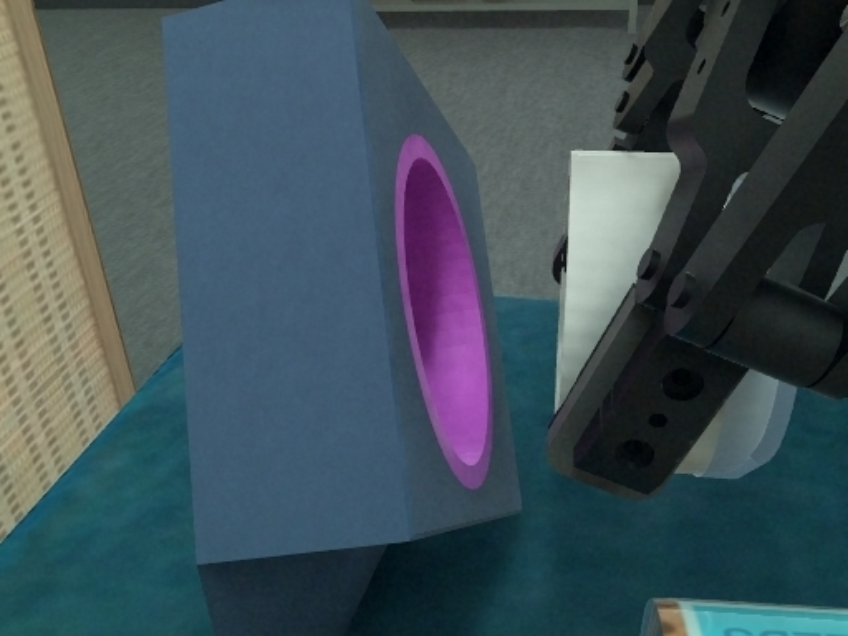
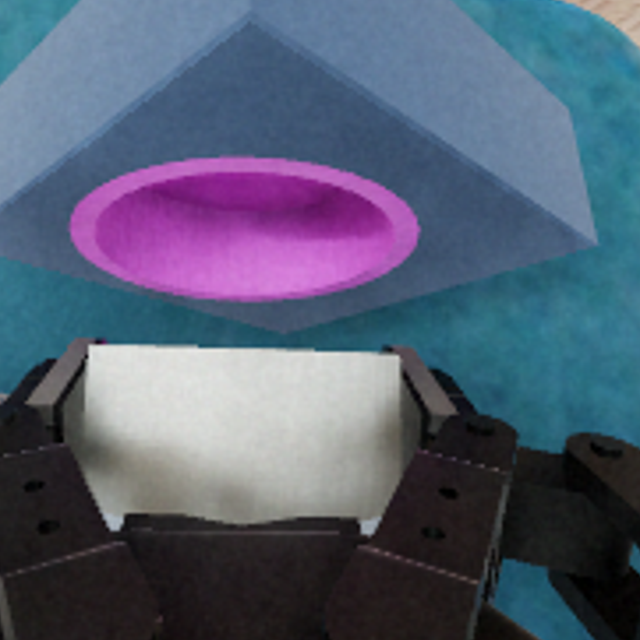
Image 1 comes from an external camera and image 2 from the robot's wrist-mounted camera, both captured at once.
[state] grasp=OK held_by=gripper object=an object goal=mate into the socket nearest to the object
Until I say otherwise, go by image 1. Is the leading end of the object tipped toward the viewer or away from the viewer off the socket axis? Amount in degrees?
6° toward

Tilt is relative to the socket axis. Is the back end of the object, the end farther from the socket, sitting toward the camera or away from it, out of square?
Away from it

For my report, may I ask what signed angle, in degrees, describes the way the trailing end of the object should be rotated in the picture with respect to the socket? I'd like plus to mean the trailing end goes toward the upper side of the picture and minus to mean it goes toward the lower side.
+13°

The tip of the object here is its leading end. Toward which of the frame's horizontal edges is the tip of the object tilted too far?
Toward the top edge

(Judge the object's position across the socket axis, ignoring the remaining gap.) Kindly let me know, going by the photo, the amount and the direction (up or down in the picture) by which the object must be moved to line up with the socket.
Up, 3.3 mm

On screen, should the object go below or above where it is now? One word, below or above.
above
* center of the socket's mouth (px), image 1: [451, 310]
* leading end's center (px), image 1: [561, 307]
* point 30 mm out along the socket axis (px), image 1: [592, 286]
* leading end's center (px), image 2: [245, 351]
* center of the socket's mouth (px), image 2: [245, 245]
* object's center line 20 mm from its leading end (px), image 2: [242, 447]
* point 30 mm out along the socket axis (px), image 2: [243, 379]
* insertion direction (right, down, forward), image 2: [0.00, -0.92, 0.40]
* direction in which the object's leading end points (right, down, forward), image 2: [0.03, -0.99, 0.16]
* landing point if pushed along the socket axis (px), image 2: [246, 253]
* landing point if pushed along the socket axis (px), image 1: [456, 325]
